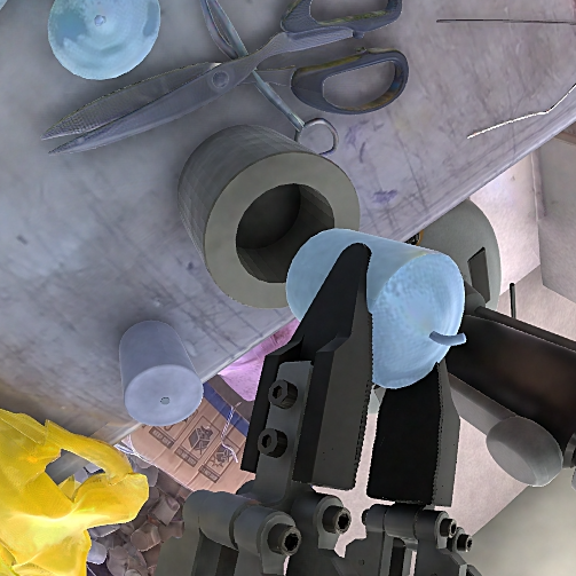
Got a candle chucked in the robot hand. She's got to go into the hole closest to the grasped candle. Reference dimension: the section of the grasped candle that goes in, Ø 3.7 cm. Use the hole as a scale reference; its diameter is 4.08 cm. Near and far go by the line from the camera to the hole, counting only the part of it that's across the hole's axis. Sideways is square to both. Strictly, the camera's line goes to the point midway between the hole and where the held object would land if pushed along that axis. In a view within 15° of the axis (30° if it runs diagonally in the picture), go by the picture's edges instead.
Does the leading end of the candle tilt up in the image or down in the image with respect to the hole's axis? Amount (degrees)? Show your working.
Leading end at (328, 278)
50 mm back along its center line: (446, 336)
If it were straight, that would be at (424, 371)
The difference has a component of 40.3 px up in the image
At about 4.1 px/mm, that's 40.3 / 4.1 = 9.8 mm
Its tail end leans asin(9.8 / 50) = 11° that way, so its leading end points down in the image
Final answer: 11° down
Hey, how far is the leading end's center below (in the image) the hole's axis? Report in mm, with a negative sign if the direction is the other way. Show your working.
Leading end at (328, 278), hole at (287, 235)
Gap along the axis ≈ 34.8 mm
Pushed straight in, it lands at (286, 236)
Its miss has a component of 0.9 px down in the image
Scale that way ≈ 2.64 px/mm
Offset = 0.9 / 2.64 = 0.3 mm
Final answer: 0.3
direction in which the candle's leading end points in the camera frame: [-0.64, -0.26, 0.72]
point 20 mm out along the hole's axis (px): (309, 257)
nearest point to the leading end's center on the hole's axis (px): (329, 277)
